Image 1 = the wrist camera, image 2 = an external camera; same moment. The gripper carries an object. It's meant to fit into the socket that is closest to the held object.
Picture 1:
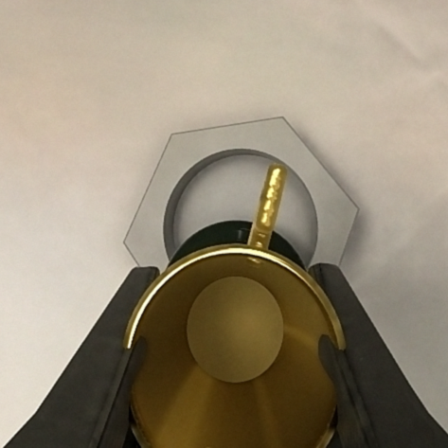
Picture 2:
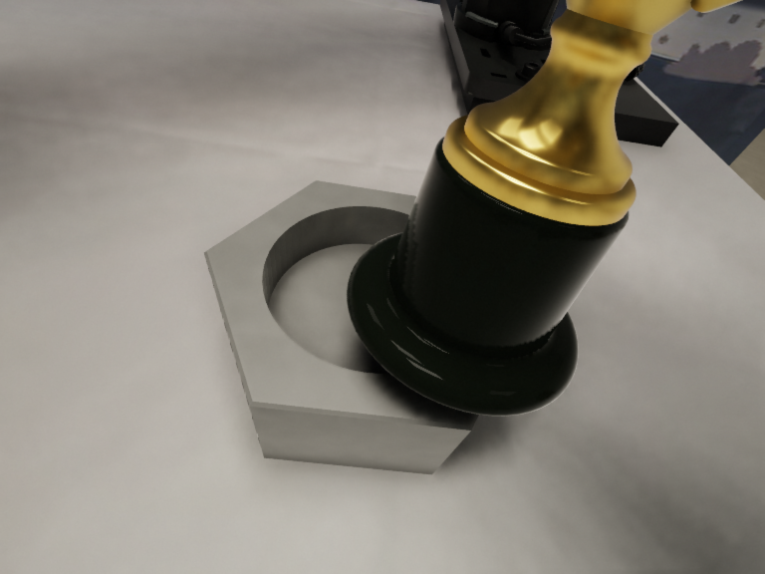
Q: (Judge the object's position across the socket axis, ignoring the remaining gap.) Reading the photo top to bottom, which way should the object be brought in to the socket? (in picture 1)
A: Toward the top
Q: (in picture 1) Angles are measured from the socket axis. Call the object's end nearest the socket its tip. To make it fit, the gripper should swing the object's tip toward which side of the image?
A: Right
